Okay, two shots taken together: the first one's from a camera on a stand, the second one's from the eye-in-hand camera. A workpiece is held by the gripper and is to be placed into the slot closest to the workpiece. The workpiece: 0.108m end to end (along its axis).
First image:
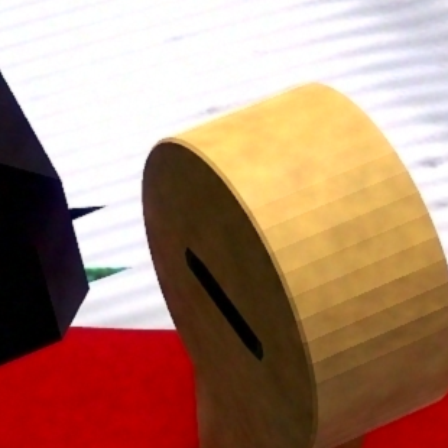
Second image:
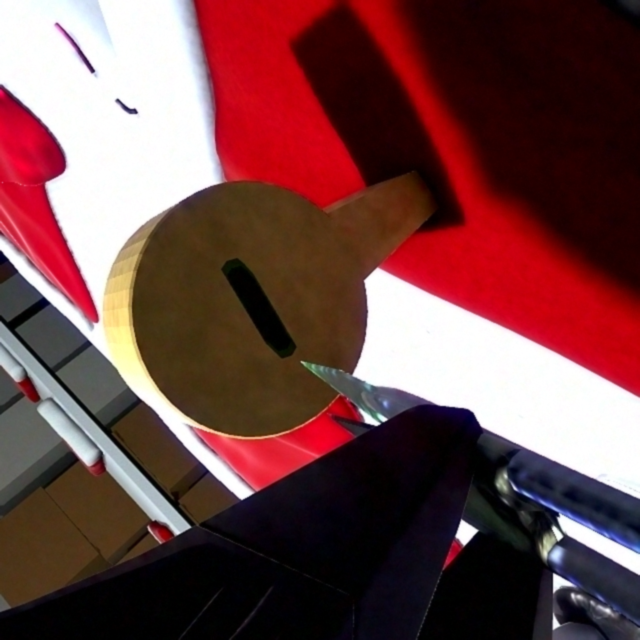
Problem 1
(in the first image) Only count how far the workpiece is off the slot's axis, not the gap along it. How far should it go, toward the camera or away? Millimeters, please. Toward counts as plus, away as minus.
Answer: +9.5 mm

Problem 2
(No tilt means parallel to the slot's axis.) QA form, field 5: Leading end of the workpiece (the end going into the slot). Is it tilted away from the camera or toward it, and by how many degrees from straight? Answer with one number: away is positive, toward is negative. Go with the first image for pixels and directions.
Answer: 2°

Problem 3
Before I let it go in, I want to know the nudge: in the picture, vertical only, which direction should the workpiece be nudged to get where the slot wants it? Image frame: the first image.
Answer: Down

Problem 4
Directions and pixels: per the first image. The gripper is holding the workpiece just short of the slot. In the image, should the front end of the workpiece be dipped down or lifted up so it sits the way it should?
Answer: up

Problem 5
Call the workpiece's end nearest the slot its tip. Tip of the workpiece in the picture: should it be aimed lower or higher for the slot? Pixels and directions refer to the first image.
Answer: higher
